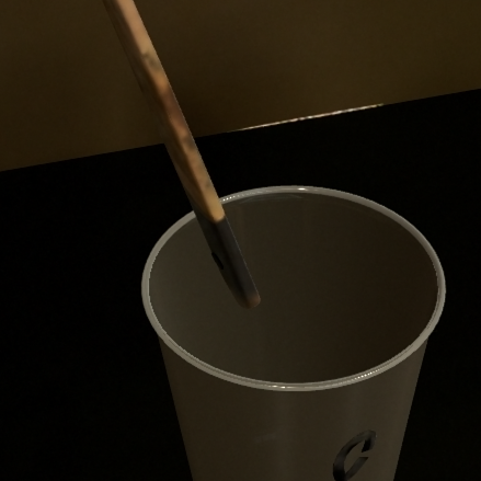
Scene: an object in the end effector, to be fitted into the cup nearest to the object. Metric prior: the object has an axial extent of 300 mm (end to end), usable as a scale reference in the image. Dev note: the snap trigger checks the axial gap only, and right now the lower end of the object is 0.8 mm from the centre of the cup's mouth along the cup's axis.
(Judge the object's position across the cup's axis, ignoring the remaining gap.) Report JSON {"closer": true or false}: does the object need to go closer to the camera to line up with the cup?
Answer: {"closer": false}

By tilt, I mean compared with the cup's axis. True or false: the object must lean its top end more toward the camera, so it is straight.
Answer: False

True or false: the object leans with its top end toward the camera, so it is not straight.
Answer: True

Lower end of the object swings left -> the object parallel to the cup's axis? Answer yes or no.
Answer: yes

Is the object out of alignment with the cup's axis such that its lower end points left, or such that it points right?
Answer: right

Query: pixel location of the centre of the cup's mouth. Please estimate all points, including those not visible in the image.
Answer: (292, 275)

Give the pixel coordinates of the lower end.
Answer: (247, 299)

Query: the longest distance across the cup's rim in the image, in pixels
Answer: 290 px

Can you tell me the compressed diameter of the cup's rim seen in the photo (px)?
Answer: 193 px

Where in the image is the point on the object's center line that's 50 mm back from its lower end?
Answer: (202, 191)

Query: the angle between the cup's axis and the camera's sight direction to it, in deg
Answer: 48.4°

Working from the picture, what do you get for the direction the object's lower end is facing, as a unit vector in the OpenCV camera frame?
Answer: [0.25, 0.67, 0.70]

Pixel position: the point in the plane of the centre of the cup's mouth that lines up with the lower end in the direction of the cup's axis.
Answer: (247, 301)

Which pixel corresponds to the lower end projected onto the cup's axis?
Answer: (292, 273)

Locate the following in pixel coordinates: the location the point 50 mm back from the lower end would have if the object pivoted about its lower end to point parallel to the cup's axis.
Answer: (243, 170)

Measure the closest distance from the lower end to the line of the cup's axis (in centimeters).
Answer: 1.9 cm
